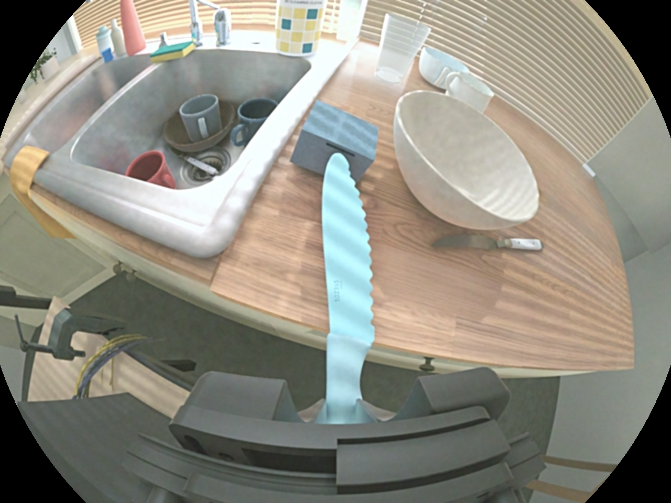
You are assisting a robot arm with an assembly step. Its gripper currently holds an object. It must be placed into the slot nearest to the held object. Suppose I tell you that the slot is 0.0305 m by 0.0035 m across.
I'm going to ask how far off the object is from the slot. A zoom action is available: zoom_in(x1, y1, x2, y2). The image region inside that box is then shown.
zoom_in(240, 110, 400, 270)
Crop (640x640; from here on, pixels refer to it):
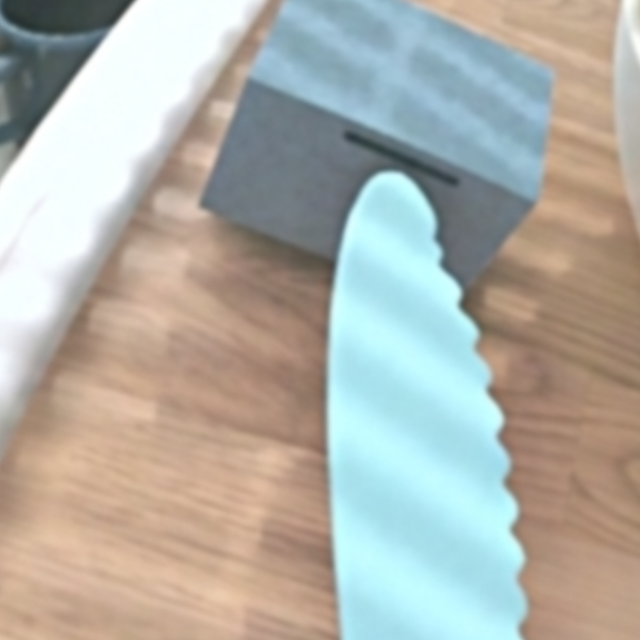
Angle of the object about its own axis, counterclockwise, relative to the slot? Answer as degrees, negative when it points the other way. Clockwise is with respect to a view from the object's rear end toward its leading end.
0
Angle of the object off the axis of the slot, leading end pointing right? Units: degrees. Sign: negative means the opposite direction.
-12
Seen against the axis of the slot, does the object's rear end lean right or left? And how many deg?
Right, 12 degrees
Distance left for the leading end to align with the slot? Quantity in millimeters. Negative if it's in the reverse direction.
-0.5
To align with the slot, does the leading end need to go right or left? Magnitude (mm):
Right, 0.5 mm
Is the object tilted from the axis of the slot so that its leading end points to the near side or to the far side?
Near side
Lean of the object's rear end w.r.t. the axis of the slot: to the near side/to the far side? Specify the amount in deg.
Far side, 2 degrees
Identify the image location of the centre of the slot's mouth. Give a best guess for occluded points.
(402, 158)
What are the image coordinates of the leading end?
(395, 174)
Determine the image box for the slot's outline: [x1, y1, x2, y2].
[343, 131, 459, 185]
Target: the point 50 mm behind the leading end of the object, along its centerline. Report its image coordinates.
(402, 350)
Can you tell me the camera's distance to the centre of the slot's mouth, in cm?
23.7 cm
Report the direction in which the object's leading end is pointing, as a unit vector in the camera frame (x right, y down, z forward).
[-0.02, -0.93, 0.36]
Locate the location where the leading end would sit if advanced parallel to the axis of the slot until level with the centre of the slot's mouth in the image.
(399, 158)
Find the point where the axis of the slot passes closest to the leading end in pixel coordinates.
(397, 174)
